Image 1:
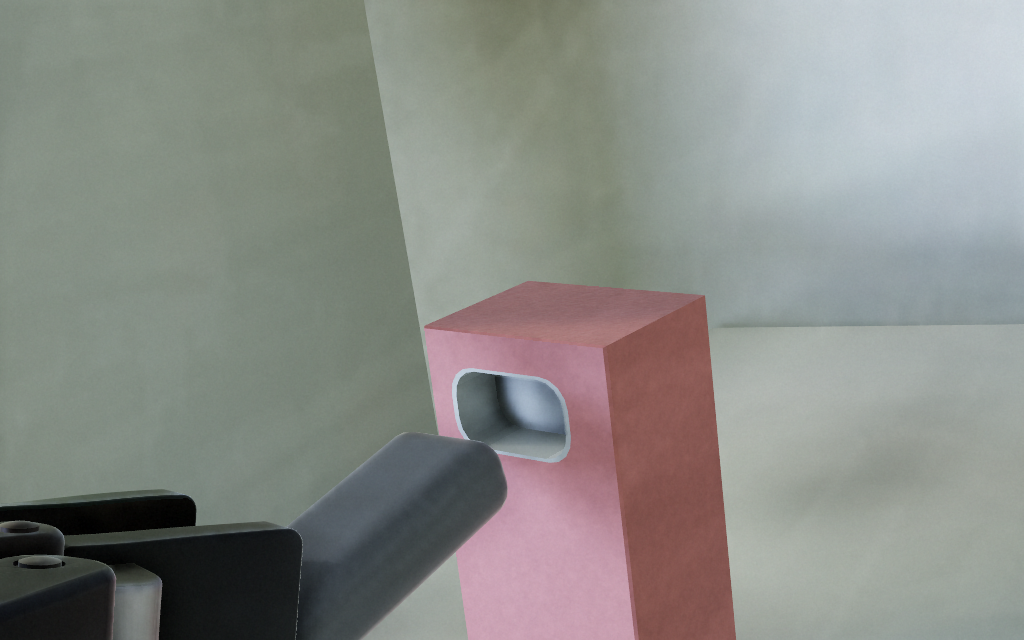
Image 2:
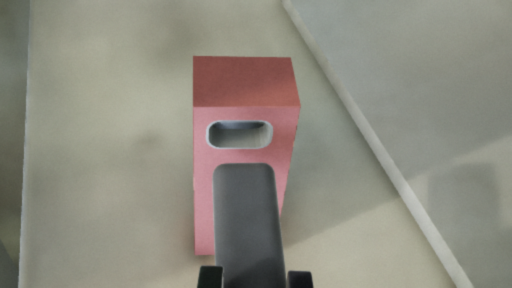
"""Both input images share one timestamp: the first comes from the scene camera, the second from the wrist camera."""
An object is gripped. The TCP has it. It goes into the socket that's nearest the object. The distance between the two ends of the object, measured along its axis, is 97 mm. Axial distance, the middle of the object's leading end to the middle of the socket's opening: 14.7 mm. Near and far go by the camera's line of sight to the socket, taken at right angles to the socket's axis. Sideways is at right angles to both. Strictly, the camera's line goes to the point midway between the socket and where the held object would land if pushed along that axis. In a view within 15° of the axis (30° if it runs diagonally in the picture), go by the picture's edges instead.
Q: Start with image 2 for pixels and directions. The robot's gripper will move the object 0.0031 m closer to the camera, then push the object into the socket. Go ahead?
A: Not yet. Tilt the object's tail end 11° closer to the camera, pivoting on its leading end. Then make that move, and guide it straight in.
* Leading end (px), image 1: (462, 459)
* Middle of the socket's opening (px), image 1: (509, 414)
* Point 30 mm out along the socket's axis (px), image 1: (397, 474)
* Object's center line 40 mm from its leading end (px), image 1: (309, 593)
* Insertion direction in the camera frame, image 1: [0.62, -0.28, 0.73]
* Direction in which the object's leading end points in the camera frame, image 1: [0.58, -0.46, 0.67]
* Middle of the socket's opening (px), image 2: (239, 134)
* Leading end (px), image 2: (242, 167)
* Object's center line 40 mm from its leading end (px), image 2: (249, 266)
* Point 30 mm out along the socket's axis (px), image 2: (244, 193)
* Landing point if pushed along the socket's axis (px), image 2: (240, 140)
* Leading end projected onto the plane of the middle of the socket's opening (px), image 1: (514, 431)

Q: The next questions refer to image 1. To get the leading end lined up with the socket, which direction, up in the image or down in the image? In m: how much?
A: Up, 0.0030 m

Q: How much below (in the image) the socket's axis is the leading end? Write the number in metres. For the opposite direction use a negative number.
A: 0.0030
